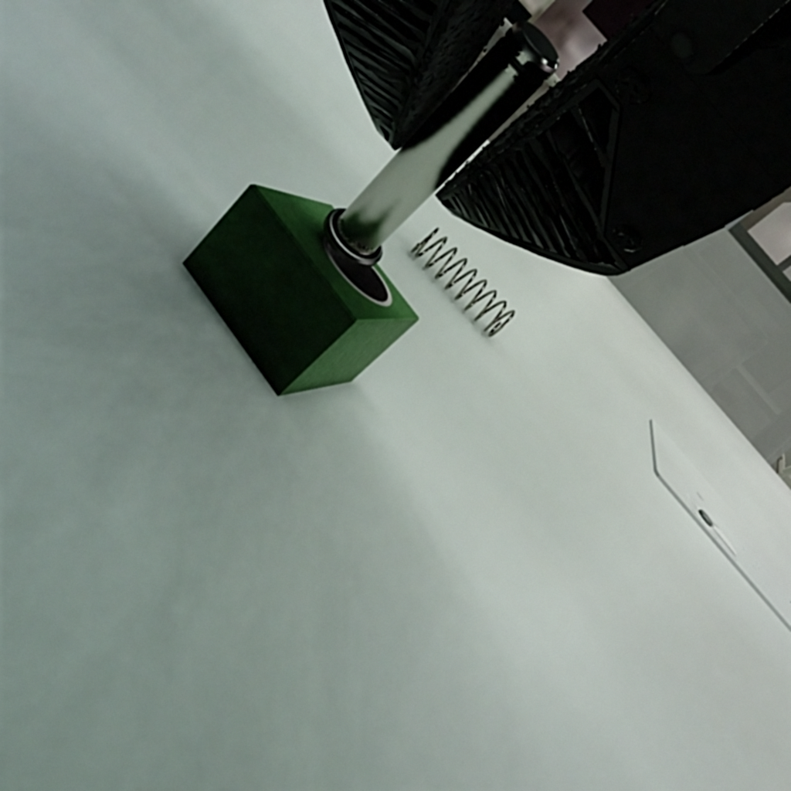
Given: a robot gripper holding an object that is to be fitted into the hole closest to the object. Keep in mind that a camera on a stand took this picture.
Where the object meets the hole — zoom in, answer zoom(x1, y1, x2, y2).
zoom(260, 60, 560, 360)
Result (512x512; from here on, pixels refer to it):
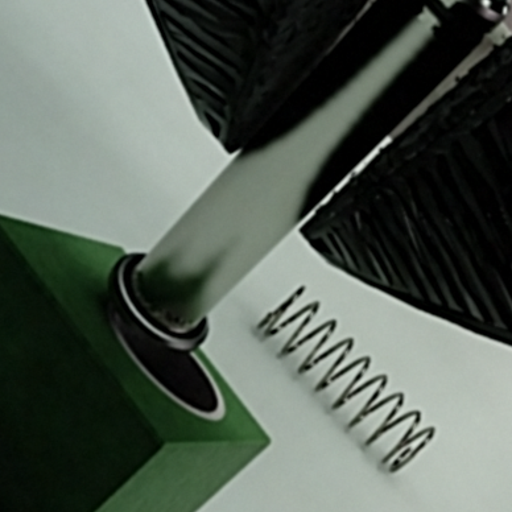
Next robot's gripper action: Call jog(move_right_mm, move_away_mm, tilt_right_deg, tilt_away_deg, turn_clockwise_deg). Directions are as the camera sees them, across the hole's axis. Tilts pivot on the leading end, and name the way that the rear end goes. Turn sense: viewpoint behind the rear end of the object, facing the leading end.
jog(5.8, -0.5, 0, 19, 0)
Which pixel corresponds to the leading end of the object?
(155, 307)
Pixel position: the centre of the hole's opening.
(167, 359)
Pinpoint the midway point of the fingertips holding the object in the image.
(287, 172)
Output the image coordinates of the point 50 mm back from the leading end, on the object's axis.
(425, 24)
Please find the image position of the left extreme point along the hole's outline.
(118, 308)
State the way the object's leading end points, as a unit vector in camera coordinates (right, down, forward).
[-0.60, 0.45, 0.66]
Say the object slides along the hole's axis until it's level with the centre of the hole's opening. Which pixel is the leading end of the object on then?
(137, 326)
